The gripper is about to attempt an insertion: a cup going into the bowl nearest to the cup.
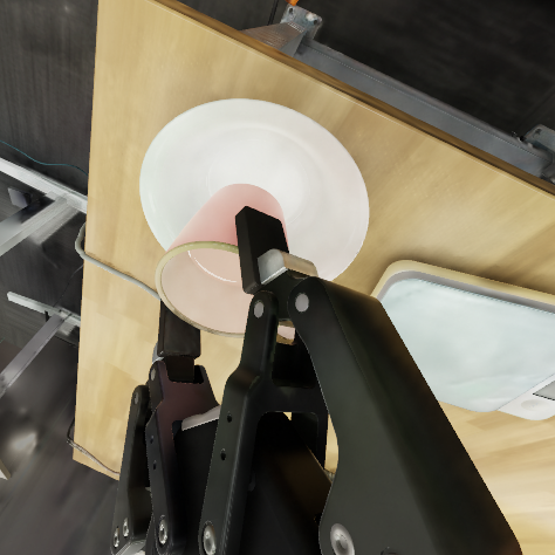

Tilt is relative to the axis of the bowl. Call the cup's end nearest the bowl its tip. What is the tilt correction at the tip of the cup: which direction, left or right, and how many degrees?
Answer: Right, 3°
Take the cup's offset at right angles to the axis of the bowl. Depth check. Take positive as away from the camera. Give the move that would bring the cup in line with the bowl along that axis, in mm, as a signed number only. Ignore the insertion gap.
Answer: +11
